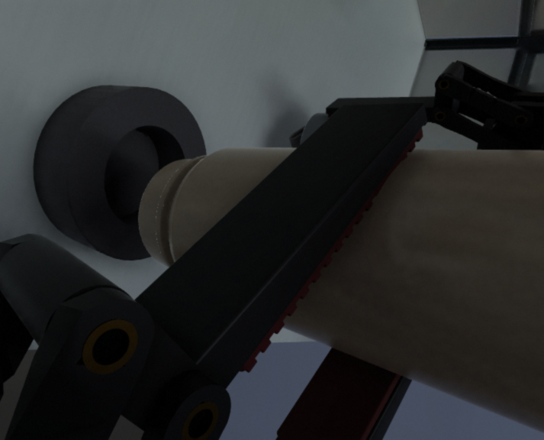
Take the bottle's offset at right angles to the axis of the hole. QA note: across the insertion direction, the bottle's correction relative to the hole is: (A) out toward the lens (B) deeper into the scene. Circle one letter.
B
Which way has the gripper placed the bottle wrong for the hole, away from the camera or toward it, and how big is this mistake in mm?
Toward the camera, 15 mm.
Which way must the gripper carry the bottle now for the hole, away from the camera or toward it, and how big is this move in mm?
Away from the camera, 15 mm.
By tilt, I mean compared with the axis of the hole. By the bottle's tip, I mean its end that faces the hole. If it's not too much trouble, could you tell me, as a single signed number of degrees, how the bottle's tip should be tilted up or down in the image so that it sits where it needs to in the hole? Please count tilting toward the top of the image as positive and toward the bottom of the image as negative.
+4°
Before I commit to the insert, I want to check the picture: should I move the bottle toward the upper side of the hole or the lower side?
Move it toward the upper side in the picture.
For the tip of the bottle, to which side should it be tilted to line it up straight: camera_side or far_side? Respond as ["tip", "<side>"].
["tip", "camera_side"]
